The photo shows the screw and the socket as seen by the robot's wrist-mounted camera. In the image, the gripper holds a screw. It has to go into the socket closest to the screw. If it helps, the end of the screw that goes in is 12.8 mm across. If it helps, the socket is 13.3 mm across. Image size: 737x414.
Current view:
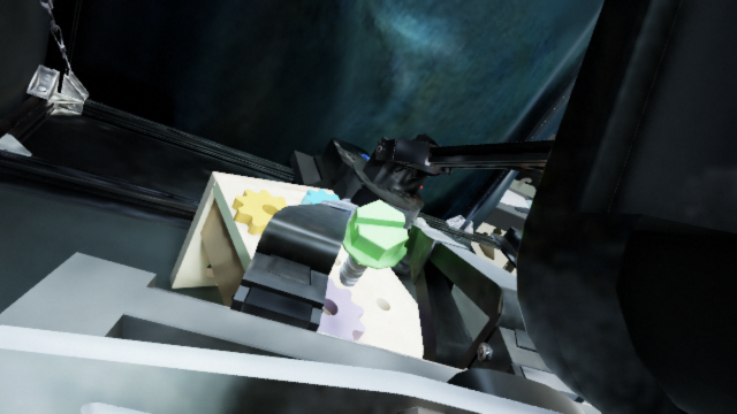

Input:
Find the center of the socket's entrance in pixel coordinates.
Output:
(328, 306)
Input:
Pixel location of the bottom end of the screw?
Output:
(348, 278)
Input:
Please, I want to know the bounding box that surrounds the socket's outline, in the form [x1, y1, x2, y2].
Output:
[318, 298, 338, 315]
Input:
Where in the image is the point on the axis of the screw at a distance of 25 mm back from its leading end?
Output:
(361, 258)
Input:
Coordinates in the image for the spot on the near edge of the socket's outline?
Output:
(324, 312)
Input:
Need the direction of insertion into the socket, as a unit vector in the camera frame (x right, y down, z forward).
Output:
[-0.49, 0.78, 0.40]
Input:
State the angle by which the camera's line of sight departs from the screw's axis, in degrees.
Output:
30
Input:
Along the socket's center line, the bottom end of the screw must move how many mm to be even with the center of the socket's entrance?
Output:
25.5 mm
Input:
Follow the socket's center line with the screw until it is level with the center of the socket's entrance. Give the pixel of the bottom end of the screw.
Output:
(328, 307)
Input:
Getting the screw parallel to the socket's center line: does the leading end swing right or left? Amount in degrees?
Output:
0°
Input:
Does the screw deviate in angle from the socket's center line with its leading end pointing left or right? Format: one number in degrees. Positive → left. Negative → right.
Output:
0
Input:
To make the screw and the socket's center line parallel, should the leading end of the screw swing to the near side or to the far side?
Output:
Near side
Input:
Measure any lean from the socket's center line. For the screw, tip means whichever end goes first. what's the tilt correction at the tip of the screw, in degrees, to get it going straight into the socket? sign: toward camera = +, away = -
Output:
+26°
